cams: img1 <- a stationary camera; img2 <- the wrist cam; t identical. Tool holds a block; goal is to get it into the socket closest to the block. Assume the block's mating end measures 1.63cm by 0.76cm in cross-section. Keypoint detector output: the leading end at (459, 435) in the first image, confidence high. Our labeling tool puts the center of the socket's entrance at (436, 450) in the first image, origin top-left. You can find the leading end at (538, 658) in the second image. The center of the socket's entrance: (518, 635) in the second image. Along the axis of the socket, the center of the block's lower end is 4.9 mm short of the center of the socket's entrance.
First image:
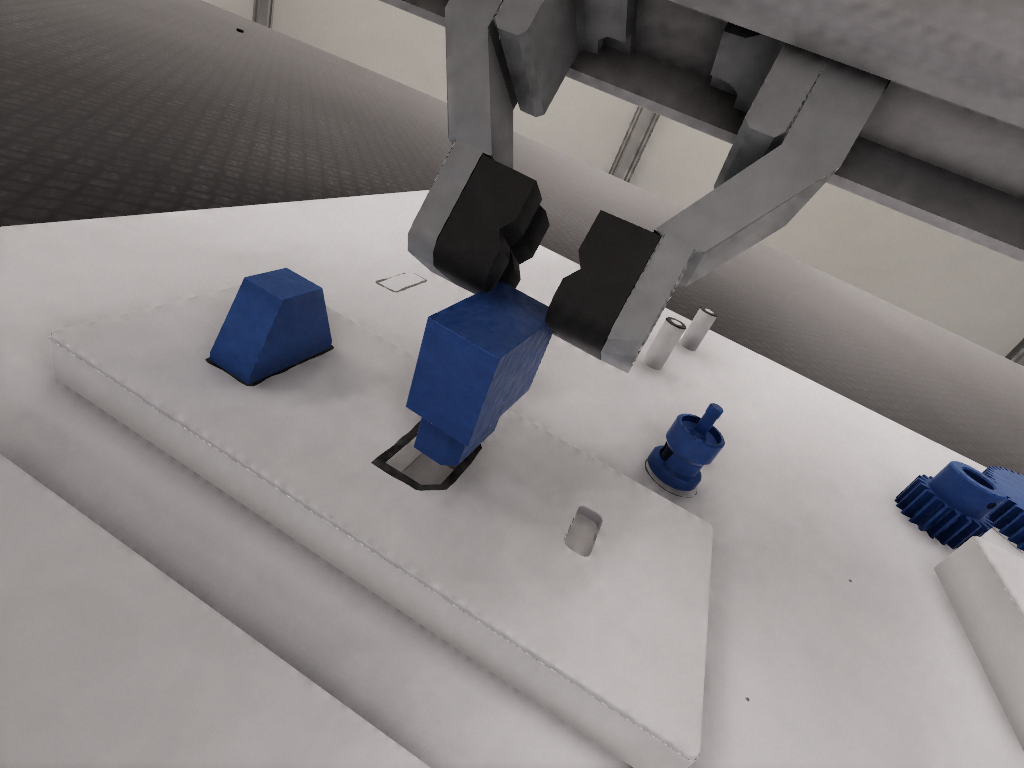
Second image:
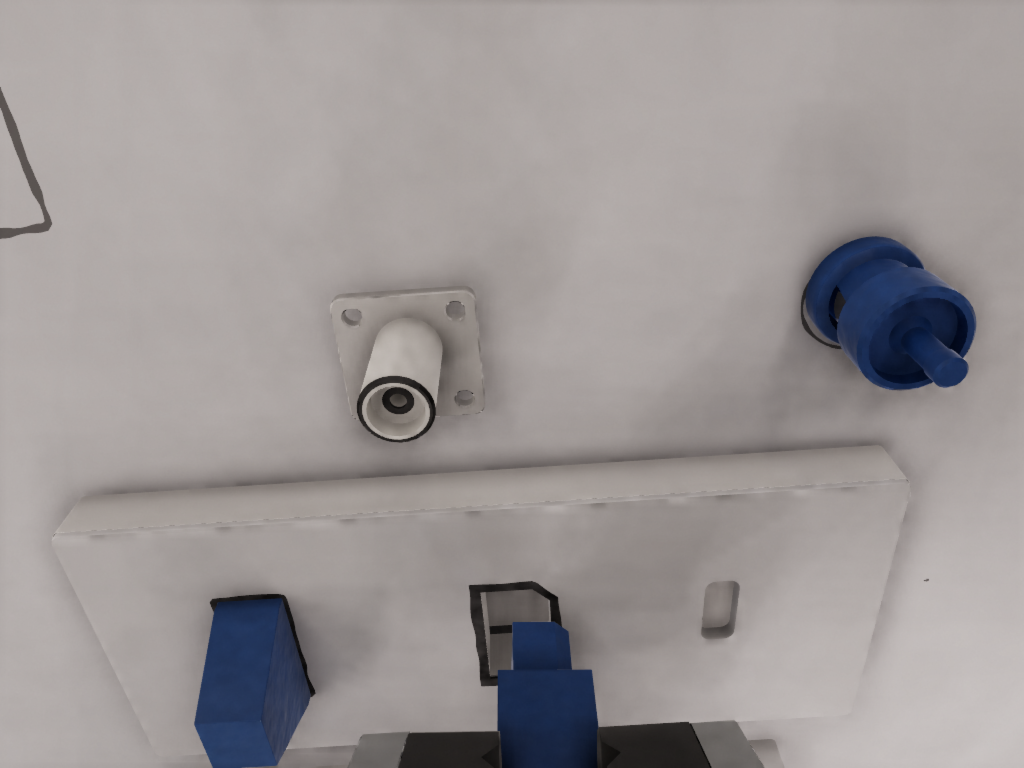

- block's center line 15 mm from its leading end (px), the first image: (482, 367)
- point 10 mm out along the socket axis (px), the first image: (452, 406)
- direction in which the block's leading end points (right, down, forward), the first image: [-0.30, 0.77, 0.56]
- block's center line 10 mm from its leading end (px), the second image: (542, 726)
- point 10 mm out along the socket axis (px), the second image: (520, 694)
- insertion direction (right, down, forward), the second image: [-0.02, -0.51, 0.86]
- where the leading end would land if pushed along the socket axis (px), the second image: (536, 631)
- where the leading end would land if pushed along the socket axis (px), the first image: (451, 456)
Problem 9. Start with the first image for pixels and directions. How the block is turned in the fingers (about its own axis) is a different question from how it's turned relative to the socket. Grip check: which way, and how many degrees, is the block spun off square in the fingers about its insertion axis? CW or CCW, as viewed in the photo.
CW 3°
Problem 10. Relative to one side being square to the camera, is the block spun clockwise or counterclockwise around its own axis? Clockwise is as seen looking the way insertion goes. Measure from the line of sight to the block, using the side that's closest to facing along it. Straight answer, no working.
clockwise
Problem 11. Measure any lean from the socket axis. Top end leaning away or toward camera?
toward
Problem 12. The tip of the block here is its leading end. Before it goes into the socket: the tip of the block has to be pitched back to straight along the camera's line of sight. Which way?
Toward the lens
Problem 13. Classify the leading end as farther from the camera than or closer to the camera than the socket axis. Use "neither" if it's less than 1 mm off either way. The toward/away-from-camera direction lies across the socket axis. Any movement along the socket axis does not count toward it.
neither
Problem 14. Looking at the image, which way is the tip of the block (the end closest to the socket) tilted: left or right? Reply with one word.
right
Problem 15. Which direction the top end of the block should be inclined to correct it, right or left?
It should be inclined to the right.
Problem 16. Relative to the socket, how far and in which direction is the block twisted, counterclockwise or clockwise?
It's twisted 4° clockwise.
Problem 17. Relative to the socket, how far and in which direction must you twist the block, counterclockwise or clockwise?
Twist it 4° counterclockwise.
